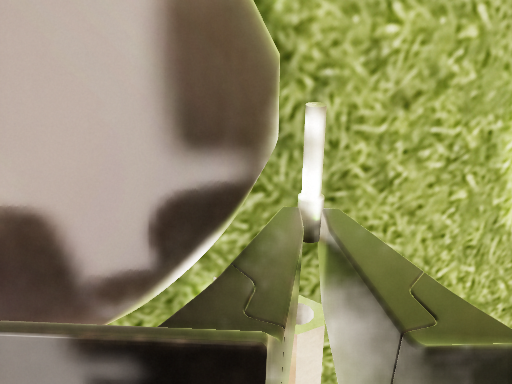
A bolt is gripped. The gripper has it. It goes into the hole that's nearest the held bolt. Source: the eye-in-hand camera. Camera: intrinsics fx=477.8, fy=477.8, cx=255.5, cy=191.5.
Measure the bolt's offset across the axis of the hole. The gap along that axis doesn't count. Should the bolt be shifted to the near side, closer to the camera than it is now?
No
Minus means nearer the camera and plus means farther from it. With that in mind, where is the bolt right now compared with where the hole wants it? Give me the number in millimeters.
-4.3 mm
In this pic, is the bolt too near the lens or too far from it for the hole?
Too near
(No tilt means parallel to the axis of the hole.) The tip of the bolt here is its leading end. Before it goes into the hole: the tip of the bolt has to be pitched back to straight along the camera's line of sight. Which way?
Away from the lens
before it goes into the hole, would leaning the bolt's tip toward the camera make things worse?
yes
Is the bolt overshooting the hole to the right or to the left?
right
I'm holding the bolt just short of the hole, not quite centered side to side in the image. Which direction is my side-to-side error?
Rightward.
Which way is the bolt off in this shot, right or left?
It's off to the right.
